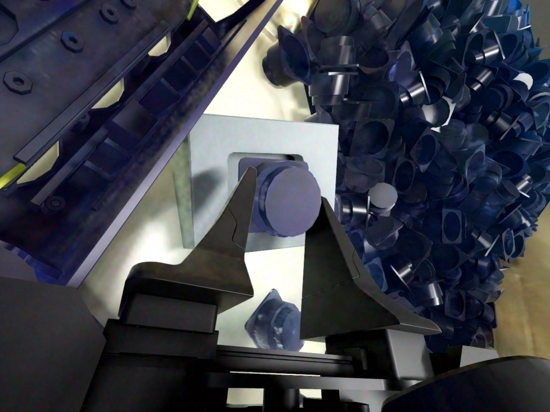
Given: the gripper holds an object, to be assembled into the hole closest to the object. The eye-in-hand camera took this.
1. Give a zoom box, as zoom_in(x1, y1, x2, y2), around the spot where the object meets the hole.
zoom_in(160, 130, 330, 300)
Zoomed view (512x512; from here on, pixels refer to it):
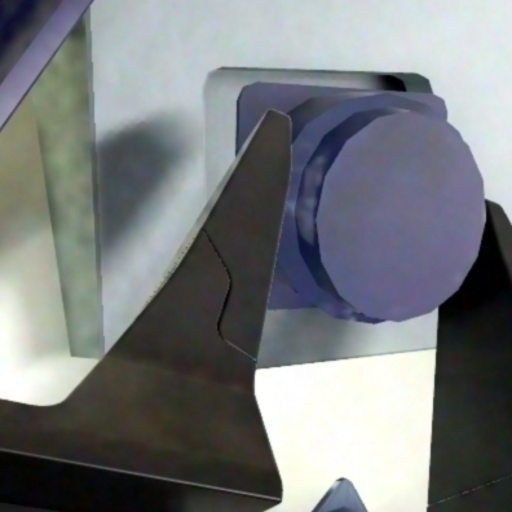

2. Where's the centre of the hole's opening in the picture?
(323, 191)

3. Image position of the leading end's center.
(340, 198)

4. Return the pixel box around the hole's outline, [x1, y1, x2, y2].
[201, 65, 433, 316]

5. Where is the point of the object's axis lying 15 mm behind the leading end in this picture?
(370, 207)

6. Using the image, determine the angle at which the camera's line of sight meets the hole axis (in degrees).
20

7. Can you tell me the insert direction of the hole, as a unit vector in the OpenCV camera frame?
[-0.35, -0.16, 0.92]

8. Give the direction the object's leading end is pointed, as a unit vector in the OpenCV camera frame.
[-0.37, -0.15, 0.92]

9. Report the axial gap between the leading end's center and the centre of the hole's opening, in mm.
5.0

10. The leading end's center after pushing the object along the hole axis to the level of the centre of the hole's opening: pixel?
(332, 195)

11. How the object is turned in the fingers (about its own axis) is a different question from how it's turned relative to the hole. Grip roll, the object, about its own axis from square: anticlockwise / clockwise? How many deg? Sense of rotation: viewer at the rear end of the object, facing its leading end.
19° anticlockwise

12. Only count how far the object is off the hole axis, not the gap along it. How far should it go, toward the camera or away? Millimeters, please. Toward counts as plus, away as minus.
+2.1 mm

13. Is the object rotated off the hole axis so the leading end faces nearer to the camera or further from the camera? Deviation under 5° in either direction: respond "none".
none

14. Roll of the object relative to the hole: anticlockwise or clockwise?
clockwise

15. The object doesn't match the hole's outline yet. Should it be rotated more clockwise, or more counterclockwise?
It should be rotated more counterclockwise.
